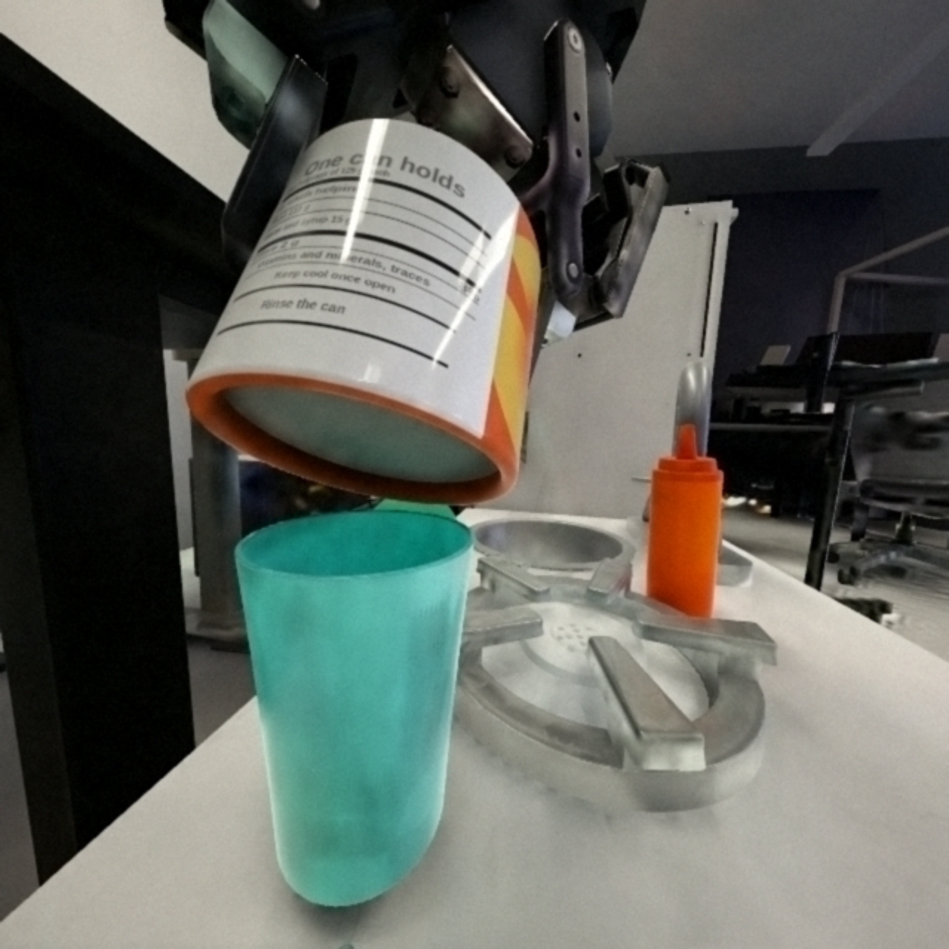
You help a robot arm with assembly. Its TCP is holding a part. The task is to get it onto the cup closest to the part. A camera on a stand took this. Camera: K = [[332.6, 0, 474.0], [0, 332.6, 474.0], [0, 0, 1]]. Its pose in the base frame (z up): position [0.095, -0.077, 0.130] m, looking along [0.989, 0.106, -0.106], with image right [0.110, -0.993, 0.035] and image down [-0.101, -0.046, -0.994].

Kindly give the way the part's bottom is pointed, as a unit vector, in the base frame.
[-0.43, 0.07, -0.90]
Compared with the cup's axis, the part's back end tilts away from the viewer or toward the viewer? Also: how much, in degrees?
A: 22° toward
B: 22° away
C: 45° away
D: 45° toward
B
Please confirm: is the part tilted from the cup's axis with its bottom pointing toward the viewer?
yes
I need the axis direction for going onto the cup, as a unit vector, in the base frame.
[0.00, 0.00, -1.00]
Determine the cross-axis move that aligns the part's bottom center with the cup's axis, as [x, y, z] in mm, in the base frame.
[0.5, 0.6, 0.0]
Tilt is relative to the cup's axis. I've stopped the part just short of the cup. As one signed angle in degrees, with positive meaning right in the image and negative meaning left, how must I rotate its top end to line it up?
-14°
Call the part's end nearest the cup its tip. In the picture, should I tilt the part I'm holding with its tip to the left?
No
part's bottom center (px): (368, 466)
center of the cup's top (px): (366, 532)
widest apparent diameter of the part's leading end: 345 px
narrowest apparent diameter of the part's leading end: 99 px
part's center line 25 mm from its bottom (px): (394, 371)
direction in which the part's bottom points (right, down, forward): [-0.15, 0.94, -0.32]
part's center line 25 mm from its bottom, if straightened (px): (368, 348)
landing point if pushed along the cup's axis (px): (368, 533)
